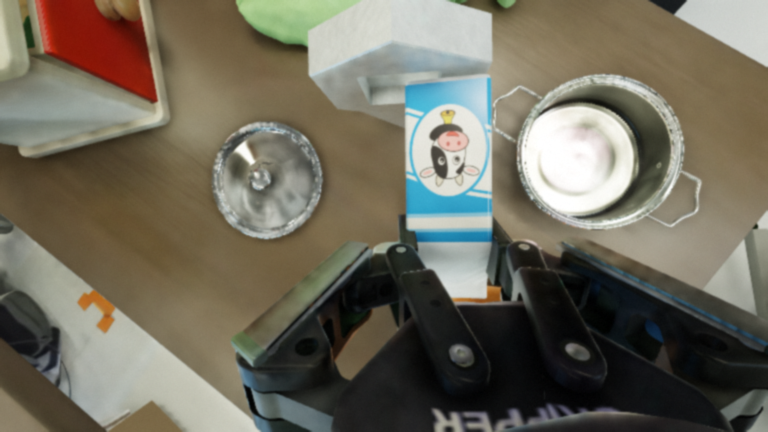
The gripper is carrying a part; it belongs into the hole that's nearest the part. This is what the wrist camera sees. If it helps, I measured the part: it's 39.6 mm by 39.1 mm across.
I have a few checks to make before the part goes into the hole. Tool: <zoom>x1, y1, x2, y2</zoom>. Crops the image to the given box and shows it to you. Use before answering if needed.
<zoom>270, 0, 640, 370</zoom>
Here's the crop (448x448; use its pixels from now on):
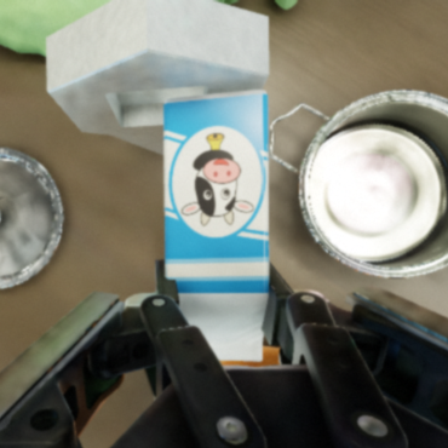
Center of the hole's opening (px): (158, 109)
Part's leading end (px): (213, 111)
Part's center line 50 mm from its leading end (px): (215, 228)
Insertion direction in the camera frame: [-0.02, -1.00, -0.02]
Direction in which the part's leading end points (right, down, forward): [-0.01, -1.00, 0.00]
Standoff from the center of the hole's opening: 2.8 mm
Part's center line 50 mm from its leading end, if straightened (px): (215, 228)
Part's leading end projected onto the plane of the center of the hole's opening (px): (213, 104)

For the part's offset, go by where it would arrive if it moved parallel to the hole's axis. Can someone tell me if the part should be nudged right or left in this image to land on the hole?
It should be nudged left.

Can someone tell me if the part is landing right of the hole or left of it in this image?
It's landing right of it.

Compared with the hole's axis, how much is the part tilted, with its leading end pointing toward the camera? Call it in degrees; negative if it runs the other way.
-1

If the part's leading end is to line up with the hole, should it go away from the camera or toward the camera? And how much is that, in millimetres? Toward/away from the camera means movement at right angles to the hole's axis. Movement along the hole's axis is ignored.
Away, 1.0 mm

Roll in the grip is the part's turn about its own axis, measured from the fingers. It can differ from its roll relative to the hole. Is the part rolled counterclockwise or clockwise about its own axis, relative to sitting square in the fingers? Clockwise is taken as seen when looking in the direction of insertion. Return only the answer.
Counterclockwise

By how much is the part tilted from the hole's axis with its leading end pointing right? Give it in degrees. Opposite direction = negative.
0

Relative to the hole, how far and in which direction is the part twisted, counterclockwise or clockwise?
It's twisted 4° counterclockwise.

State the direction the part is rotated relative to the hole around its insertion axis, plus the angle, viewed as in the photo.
counterclockwise, 4°

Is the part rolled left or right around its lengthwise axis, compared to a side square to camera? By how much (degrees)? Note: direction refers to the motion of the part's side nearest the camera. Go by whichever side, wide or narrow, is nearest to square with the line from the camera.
0°
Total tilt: 1°
